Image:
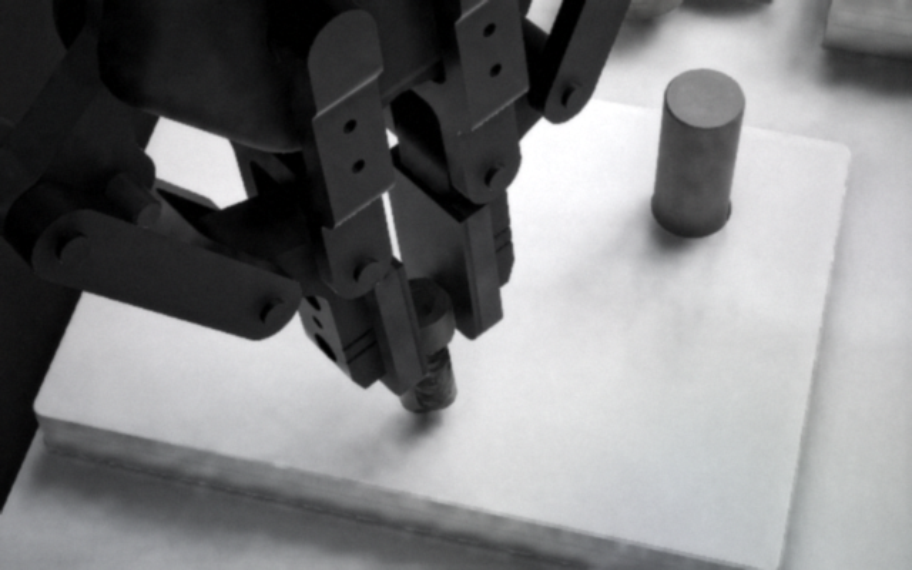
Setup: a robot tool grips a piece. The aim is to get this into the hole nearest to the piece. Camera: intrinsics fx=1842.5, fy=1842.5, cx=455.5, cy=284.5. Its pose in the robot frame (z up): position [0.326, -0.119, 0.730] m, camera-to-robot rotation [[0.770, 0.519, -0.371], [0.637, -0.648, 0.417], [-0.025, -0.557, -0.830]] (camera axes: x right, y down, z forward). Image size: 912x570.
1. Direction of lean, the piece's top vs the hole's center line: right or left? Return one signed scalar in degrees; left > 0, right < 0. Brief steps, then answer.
Leading end at [437, 395]
20 mm back along its center line: [422, 331]
If it were straight, that would be at [433, 341]
The difference has a component of 10.3 px left
At about 5.32 px/mm, that's 10.3 / 5.32 = 1.9 mm
Its top leans asin(1.9 / 20) = 5° that way, so its leading end points right
Final answer: 5

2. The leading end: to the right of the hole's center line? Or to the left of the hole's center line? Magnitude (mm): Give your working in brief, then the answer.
Leading end at [437, 395], hole at [420, 393]
Gap along the axis ≈ 4.2 mm
Pushed straight in, it lands at [437, 406]
Its miss has a component of 16.4 px right
Scale that way ≈ 5.03 px/mm
Offset = 16.4 / 5.03 = 3.3 mm
Final answer: Right, 3.3 mm

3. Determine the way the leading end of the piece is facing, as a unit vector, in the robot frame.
[0.16, -0.03, -0.99]

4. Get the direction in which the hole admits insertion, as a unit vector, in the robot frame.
[0.00, 0.00, -1.00]

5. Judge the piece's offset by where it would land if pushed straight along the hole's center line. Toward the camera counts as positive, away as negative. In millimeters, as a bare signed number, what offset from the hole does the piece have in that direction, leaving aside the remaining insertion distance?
3.3

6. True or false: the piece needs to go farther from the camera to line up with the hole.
True

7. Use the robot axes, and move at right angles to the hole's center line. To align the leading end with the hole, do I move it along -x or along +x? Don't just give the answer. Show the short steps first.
Move right ≈ -3.3 mm, along [0.72, 0.69, 0.00]
Move to the far side ≈ 3.3 mm, along [-0.69, 0.72, 0.00]
x: -3.3 × 0.72 + 3.3 × -0.69 = -4.7 mm
Final answer: -x

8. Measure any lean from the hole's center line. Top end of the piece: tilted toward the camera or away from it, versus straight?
Away

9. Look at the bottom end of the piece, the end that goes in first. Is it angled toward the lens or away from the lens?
toward

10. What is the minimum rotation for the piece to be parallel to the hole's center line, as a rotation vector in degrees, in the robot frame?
[2, 9, 0]

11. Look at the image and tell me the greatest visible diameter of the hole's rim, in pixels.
45 px

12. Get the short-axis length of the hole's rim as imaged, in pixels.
39 px

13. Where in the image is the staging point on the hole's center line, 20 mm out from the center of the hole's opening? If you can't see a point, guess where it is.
[416, 339]

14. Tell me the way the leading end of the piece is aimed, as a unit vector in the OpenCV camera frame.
[0.13, 0.65, 0.75]
